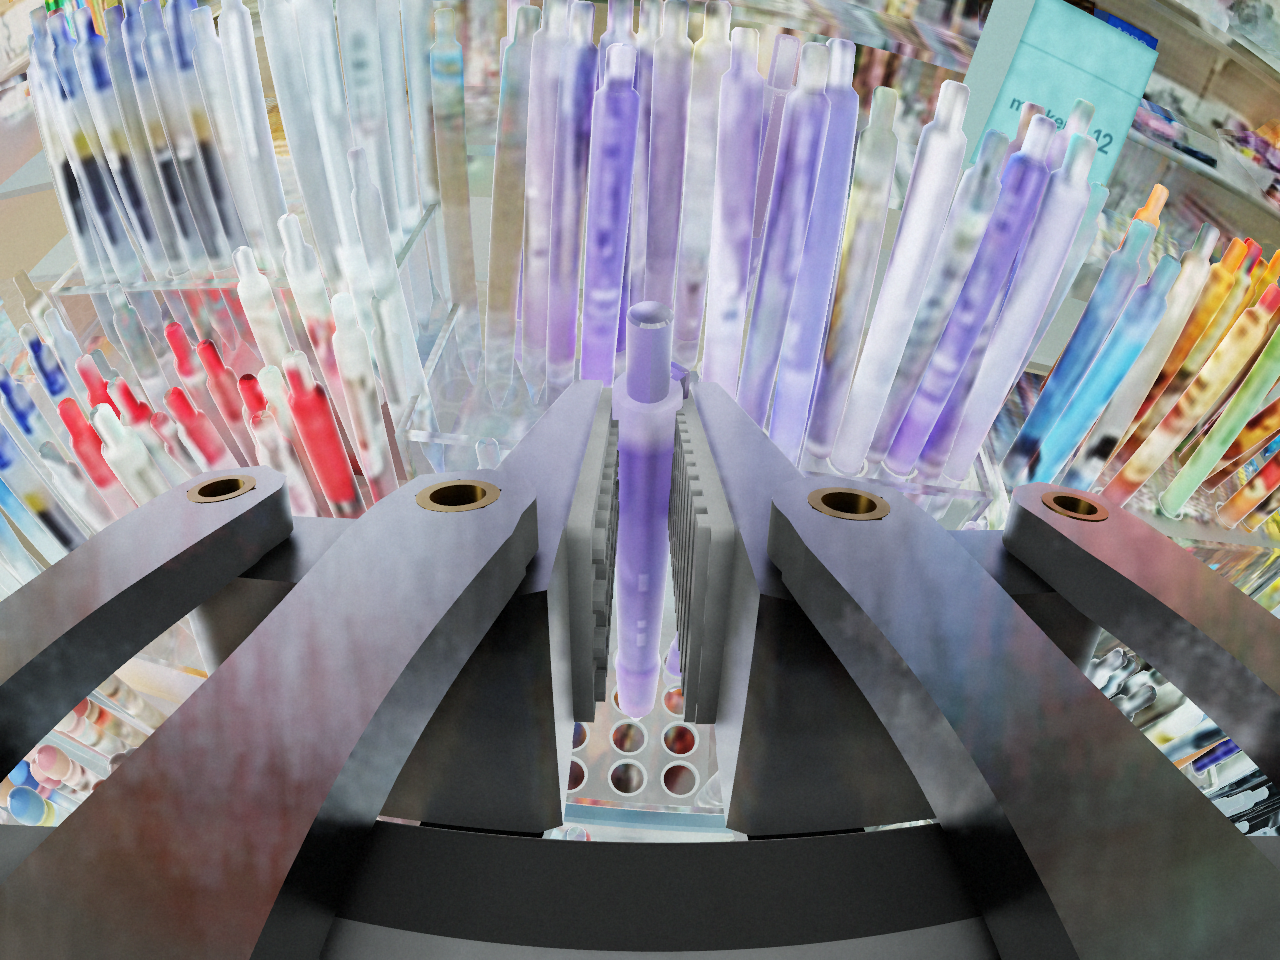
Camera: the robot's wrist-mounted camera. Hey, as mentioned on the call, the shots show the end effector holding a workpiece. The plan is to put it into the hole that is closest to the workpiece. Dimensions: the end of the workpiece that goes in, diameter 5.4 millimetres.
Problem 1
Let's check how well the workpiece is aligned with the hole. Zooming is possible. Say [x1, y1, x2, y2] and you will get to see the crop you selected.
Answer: [560, 670, 690, 800]
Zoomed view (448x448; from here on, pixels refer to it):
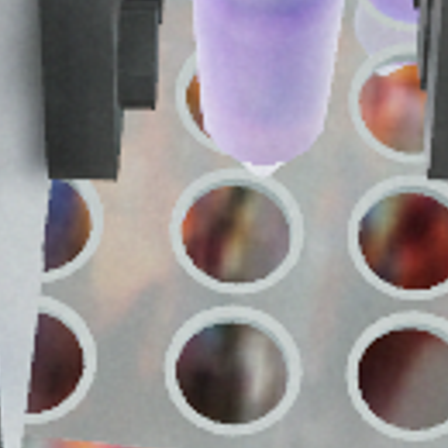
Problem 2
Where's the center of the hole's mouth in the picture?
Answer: (237, 230)
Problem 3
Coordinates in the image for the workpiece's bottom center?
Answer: (261, 170)
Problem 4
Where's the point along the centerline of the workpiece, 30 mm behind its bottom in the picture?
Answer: (266, 43)
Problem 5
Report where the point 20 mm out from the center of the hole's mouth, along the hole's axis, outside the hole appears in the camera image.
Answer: (251, 175)
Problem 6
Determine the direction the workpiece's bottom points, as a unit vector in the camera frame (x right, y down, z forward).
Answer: [-0.02, 0.65, 0.76]
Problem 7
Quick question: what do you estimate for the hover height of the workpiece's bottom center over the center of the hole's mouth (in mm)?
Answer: 32.4 mm
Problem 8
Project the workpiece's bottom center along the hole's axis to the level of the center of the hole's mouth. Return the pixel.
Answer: (237, 260)
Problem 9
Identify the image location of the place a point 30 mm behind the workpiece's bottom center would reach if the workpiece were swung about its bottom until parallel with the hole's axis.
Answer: (292, 59)
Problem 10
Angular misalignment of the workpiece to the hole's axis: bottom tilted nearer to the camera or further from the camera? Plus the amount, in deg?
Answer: nearer, 1°
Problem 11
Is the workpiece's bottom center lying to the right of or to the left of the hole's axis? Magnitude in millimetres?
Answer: right, 0.8 mm
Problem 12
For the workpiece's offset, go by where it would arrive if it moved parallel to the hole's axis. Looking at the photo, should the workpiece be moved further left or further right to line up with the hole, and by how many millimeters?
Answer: Further left, 0.8 mm
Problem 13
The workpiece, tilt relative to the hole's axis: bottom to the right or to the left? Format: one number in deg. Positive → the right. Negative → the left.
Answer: 4
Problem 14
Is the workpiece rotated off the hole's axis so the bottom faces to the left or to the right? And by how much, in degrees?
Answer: right, 4°
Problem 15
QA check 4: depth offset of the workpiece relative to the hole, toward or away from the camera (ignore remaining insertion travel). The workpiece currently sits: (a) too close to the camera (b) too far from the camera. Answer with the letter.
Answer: a
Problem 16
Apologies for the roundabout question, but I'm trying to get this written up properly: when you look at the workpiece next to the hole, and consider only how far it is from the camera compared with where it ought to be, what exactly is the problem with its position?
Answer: It's too close to the camera
